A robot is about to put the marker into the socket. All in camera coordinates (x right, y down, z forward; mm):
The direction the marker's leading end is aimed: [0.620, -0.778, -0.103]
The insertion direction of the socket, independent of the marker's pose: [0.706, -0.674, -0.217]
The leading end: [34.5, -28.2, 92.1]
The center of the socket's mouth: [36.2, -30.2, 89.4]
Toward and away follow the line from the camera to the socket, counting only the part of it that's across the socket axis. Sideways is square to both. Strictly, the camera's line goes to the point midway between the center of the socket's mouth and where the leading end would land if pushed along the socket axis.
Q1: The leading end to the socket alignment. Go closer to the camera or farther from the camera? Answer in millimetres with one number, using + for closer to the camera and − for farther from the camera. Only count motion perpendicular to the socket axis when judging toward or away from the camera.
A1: +2.1
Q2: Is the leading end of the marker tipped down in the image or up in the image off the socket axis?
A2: up
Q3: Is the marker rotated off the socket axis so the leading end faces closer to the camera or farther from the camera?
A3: farther
